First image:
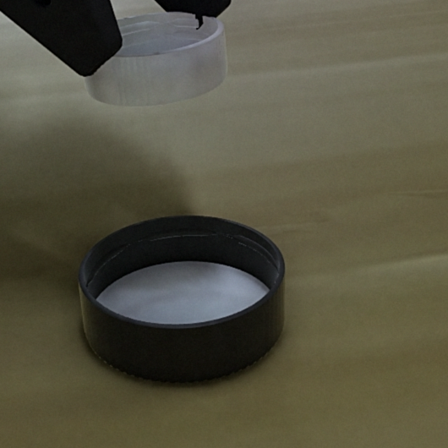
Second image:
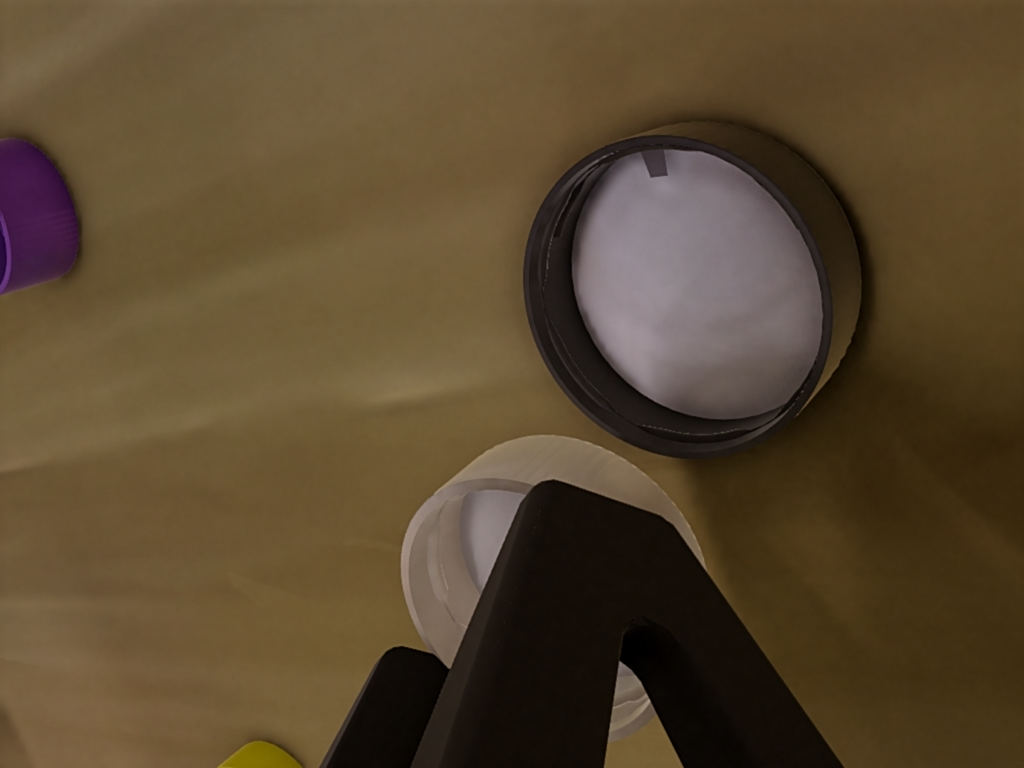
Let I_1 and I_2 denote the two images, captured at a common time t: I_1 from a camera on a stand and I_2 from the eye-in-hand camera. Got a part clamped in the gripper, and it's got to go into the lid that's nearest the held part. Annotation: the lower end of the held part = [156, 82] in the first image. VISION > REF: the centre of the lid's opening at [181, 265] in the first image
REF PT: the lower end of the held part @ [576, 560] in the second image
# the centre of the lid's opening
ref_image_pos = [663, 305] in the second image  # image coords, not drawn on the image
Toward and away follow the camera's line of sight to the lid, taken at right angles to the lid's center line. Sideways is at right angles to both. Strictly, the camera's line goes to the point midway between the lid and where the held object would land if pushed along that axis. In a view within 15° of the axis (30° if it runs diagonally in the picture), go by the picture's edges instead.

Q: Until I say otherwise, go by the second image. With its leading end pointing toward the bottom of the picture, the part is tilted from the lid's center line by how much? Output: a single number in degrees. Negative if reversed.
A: -4

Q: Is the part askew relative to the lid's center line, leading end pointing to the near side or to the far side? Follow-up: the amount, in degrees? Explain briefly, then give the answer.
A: If it were straight, the part would be seen about 43° from end-on
It's seen about 42° from end-on
Its tail end leans 43 - 42 = 1° to the near side, so its leading end points to the far side
Final answer: Far side, 1°

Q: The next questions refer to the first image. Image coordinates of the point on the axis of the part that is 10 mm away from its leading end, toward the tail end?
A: [151, 36]

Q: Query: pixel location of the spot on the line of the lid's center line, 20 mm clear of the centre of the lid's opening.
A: [176, 180]

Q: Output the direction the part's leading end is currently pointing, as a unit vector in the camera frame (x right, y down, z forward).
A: [0.10, 0.91, 0.40]

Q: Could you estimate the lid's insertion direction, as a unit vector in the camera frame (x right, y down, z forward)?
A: [0.05, 0.90, 0.43]

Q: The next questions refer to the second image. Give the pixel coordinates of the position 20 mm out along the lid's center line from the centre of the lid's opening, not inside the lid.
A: [589, 354]

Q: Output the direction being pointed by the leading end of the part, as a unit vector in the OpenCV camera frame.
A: [0.48, -0.38, 0.79]

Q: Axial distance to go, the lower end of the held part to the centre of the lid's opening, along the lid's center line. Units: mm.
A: 34.2 mm

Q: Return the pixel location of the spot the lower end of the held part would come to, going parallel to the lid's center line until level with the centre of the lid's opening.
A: [703, 438]

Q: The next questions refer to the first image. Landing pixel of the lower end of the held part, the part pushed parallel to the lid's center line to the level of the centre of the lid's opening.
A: [165, 223]

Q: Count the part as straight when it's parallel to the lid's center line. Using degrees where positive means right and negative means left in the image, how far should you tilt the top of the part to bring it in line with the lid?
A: 3°

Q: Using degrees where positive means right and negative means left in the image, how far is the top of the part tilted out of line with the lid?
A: -3°
